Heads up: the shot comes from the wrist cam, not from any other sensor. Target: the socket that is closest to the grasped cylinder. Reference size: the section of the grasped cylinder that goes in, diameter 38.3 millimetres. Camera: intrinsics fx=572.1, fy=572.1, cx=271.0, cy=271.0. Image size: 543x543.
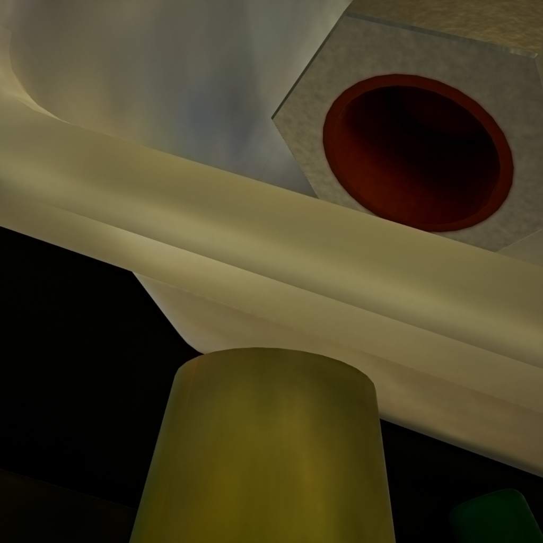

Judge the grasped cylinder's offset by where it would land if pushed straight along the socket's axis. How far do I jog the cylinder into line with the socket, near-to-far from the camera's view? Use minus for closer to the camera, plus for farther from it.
+6.3 mm
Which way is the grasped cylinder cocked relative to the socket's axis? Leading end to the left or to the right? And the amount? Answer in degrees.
24.0° left
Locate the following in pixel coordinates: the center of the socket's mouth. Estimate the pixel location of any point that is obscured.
[411, 161]
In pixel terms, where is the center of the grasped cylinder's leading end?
[274, 390]
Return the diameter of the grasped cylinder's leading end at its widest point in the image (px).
202
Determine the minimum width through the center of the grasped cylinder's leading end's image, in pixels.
75
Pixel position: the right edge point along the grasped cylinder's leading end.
[371, 403]
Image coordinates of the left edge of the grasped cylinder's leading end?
[173, 377]
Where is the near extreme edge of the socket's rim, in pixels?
[447, 97]
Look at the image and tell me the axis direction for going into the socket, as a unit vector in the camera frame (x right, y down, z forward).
[0.47, -0.73, 0.50]
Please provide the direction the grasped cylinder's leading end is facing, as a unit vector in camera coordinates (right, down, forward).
[0.07, -0.84, 0.54]
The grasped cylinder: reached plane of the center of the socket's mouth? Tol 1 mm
no
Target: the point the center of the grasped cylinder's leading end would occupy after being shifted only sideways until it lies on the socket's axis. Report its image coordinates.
[275, 406]
